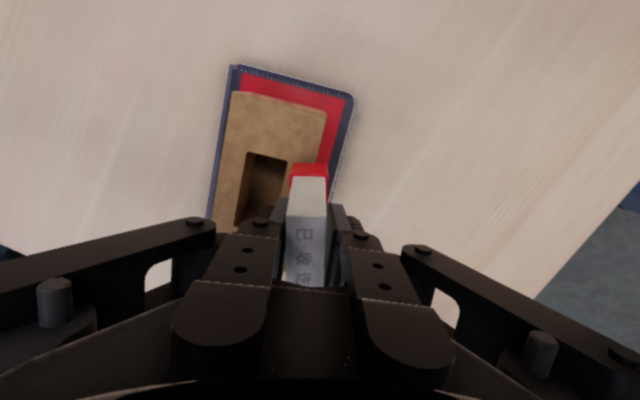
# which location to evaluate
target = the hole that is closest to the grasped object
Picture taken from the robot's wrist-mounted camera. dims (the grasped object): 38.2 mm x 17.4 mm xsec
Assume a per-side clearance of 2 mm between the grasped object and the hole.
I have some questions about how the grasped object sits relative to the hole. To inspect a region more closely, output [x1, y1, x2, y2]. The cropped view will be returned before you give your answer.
[150, 40, 420, 310]
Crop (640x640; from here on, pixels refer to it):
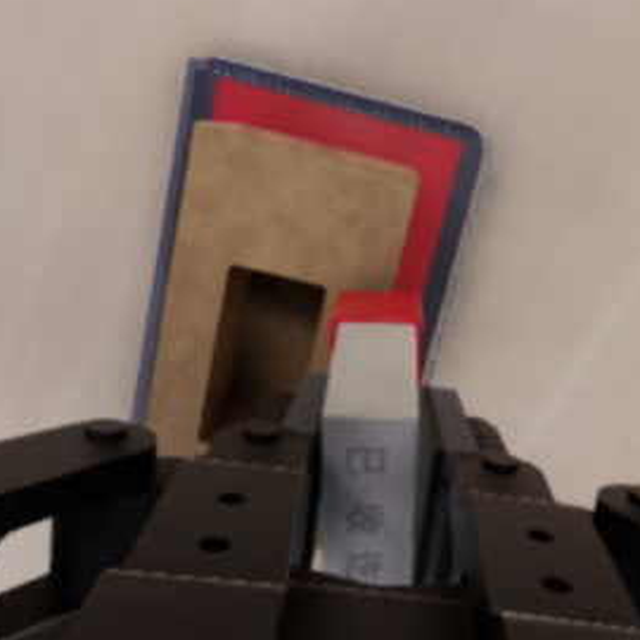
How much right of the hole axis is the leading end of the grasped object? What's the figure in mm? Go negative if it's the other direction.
25.5
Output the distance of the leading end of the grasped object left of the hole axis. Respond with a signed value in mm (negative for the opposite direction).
-25.5
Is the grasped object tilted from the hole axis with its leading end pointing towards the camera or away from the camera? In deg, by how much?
1° towards
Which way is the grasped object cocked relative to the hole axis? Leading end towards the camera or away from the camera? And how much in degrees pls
1° towards
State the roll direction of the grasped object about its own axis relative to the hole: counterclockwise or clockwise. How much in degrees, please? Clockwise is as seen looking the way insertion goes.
12° counterclockwise
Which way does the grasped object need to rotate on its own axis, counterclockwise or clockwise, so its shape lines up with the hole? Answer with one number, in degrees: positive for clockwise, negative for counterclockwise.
12
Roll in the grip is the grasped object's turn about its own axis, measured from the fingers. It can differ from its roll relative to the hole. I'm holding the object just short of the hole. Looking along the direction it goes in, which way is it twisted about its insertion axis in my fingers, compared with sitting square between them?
Counterclockwise
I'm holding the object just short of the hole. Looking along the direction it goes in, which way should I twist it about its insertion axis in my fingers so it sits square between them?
Clockwise
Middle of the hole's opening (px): (259, 366)
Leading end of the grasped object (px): (377, 376)
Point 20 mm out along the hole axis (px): (244, 395)
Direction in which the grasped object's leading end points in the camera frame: [-0.01, -0.33, 0.95]
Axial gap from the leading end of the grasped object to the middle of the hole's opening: 3.2 mm
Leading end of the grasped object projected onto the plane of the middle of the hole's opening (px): (377, 371)
